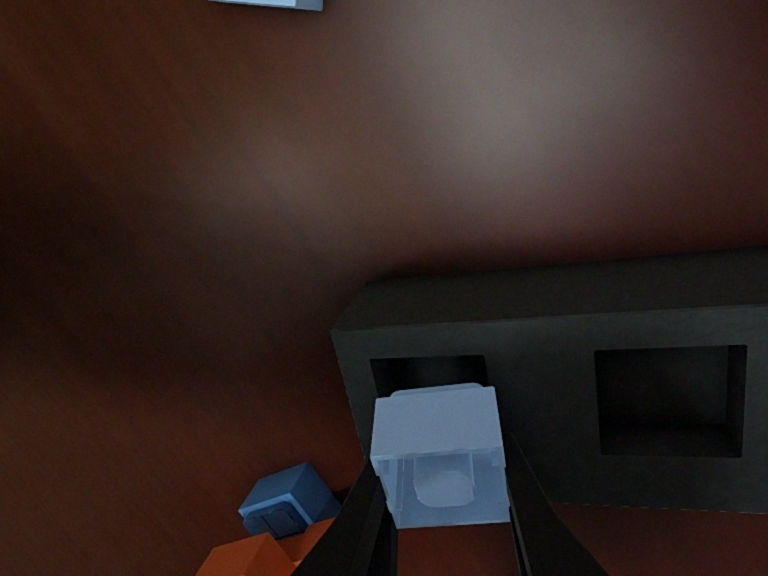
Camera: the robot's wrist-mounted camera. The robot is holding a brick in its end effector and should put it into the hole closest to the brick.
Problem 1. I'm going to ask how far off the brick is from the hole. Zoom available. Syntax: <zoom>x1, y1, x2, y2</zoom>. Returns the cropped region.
<zoom>340, 290, 610, 560</zoom>
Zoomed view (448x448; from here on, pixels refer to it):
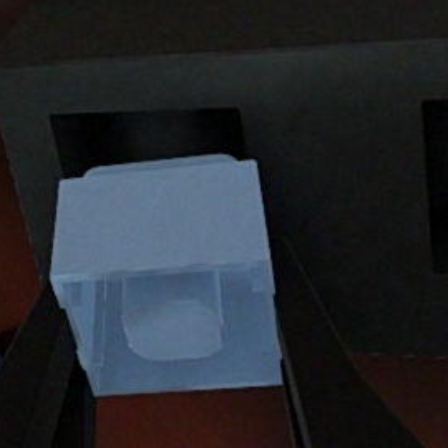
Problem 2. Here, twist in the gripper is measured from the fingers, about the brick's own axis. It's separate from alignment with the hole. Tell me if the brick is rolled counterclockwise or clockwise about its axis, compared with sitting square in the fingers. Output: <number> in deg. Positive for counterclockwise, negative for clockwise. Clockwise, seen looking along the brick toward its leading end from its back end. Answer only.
+1.0
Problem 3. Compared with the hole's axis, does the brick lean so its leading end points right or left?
Left
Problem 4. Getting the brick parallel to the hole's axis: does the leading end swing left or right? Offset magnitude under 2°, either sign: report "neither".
Right
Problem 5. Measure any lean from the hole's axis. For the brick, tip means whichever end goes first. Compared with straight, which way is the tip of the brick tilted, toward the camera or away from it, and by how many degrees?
Toward the camera, 8.4°
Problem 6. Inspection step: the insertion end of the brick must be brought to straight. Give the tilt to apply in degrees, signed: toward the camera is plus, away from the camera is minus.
-8.4°
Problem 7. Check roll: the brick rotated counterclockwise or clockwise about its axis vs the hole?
Clockwise
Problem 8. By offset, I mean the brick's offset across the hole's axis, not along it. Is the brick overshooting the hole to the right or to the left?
right
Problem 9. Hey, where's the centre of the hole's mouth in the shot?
[156, 192]
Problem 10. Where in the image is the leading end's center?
[169, 211]
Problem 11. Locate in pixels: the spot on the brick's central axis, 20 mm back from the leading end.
[172, 310]
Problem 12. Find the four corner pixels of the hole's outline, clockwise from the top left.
[48, 114], [238, 107], [264, 269], [85, 265]
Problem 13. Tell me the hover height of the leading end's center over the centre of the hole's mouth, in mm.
4.6 mm
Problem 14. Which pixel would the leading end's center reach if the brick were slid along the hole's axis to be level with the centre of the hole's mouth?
[173, 195]
